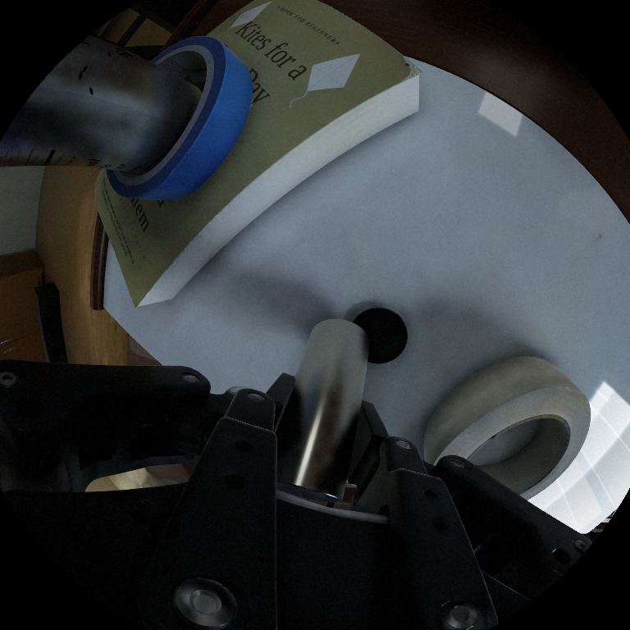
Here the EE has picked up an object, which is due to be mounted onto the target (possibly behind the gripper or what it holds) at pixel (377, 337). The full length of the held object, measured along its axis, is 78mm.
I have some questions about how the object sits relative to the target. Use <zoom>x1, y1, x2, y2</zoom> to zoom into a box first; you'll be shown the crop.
<zoom>160, 260, 460, 560</zoom>
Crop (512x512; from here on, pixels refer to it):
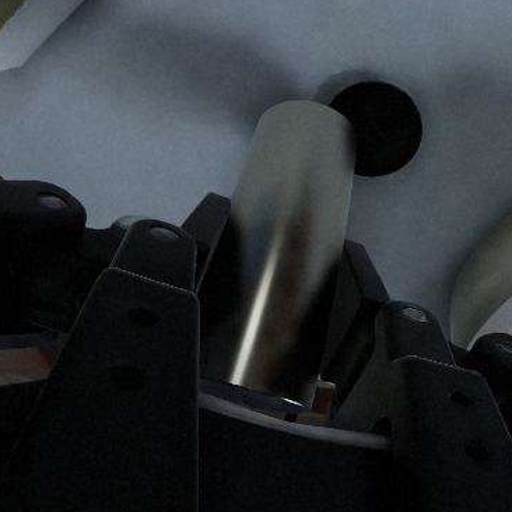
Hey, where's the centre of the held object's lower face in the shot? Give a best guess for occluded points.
(306, 138)
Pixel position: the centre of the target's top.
(371, 131)
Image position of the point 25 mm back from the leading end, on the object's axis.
(290, 204)
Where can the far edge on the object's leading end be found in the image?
(297, 169)
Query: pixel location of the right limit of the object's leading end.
(356, 150)
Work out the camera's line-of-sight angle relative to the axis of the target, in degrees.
21
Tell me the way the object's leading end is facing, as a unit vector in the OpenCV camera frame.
[0.24, -0.64, 0.73]
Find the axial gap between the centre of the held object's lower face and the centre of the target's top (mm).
9
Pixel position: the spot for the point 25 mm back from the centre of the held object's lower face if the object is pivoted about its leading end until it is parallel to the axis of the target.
(288, 174)
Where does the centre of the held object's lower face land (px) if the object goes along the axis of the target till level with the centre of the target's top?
(311, 129)
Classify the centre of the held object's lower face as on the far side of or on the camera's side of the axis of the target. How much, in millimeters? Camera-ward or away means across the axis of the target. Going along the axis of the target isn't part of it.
5 mm to the far side
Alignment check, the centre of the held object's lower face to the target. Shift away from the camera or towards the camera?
Towards
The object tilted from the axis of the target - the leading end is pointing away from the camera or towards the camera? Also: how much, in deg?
24° towards
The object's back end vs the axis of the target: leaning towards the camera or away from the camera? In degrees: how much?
24° away
